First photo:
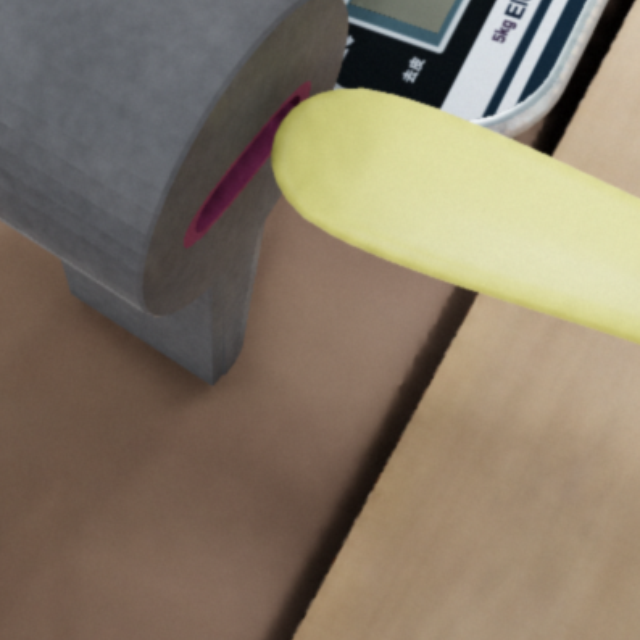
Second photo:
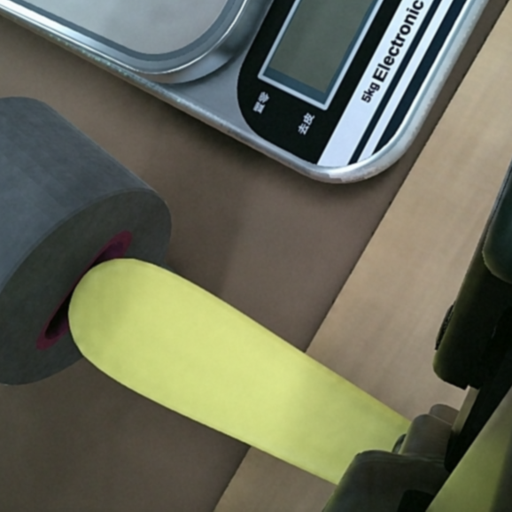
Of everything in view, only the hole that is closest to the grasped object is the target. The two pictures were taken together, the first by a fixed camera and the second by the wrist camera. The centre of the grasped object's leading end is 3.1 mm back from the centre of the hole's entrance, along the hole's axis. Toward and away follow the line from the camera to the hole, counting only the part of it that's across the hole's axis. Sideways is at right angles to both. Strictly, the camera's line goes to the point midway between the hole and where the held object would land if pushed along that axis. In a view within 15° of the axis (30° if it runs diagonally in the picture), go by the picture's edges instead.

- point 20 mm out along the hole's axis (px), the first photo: (374, 233)
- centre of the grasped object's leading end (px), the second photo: (76, 288)
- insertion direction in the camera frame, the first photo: [-0.78, -0.52, 0.36]
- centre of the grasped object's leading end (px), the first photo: (278, 129)
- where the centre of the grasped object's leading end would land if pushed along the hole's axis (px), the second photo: (66, 279)

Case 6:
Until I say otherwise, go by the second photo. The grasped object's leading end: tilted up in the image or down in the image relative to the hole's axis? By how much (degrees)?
down, 12 deg

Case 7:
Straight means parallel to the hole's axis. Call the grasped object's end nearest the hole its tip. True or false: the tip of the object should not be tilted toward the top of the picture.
False
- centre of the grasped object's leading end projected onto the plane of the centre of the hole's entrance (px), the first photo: (258, 118)
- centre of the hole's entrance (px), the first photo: (249, 163)

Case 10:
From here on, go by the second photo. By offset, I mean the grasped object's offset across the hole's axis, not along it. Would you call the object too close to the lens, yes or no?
Yes

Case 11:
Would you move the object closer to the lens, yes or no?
No
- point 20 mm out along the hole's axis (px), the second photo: (149, 350)
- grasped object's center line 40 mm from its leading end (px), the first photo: (573, 247)
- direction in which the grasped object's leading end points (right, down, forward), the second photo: [-0.86, -0.43, 0.28]
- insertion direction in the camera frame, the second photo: [-0.73, -0.57, 0.37]

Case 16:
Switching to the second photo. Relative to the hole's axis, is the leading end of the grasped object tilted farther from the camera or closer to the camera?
closer

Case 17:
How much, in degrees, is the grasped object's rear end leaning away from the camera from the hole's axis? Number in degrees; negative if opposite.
3
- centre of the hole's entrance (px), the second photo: (84, 290)
